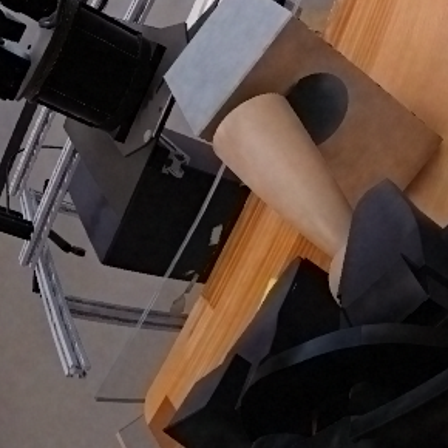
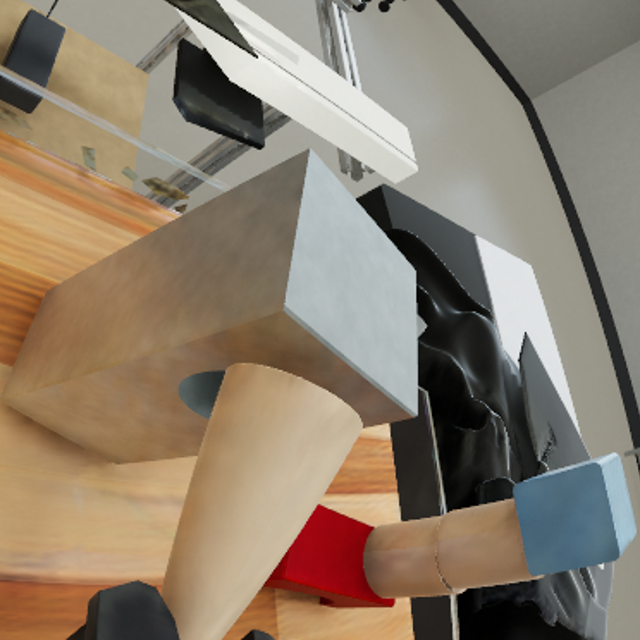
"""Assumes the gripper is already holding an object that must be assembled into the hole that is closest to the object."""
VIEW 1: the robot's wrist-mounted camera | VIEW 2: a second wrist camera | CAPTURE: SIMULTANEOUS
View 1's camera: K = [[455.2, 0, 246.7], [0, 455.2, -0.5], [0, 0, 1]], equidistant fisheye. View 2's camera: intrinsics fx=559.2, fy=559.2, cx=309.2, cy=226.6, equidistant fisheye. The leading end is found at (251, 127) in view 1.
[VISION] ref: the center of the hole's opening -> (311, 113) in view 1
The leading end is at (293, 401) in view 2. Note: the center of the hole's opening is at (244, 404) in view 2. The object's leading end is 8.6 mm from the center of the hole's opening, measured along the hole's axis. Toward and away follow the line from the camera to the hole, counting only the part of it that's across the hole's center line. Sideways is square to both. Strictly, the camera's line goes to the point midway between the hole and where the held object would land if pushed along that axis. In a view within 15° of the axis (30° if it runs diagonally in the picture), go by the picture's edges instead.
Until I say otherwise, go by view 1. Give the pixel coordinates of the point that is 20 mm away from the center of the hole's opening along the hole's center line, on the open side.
(347, 148)

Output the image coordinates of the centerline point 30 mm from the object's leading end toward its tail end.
(319, 210)

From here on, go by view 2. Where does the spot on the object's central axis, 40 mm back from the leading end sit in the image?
(186, 629)

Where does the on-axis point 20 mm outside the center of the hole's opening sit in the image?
(228, 497)

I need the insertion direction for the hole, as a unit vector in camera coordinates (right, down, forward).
[0.10, -0.72, 0.69]

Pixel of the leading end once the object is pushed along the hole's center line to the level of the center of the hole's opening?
(299, 356)

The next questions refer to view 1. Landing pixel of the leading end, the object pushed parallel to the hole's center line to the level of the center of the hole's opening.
(239, 112)

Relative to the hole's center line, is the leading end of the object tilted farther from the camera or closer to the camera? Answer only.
closer

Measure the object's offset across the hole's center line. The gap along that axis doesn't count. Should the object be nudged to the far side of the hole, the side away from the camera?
Yes

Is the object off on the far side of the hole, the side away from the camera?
No
